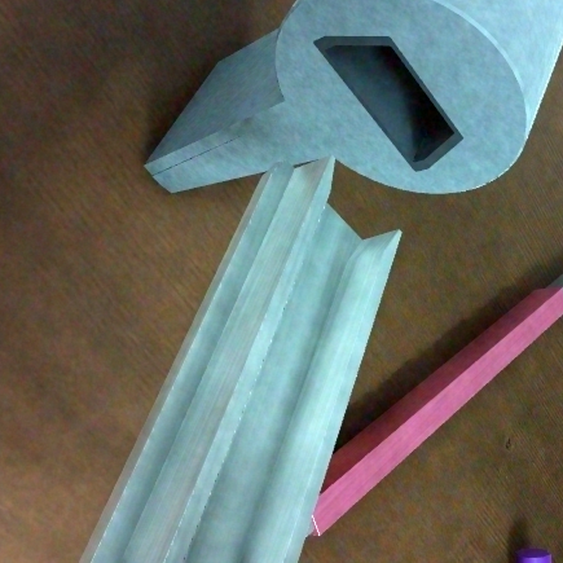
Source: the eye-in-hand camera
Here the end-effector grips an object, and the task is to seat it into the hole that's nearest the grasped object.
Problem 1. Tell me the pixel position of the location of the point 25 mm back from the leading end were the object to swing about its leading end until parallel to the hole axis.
[289, 307]

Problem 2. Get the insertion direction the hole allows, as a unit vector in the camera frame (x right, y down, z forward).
[0.35, -0.75, 0.56]

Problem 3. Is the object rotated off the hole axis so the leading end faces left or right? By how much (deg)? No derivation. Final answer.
5 degrees left

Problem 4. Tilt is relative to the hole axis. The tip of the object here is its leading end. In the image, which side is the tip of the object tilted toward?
Left

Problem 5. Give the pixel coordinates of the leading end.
[344, 202]

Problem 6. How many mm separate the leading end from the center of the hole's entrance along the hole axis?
29 mm

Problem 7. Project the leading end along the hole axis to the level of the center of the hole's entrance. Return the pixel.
[396, 101]

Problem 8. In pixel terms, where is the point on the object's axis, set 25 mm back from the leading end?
[303, 308]

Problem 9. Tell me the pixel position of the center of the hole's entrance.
[396, 100]

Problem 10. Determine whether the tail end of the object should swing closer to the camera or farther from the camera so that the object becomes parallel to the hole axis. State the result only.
farther

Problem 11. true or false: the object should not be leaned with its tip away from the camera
true
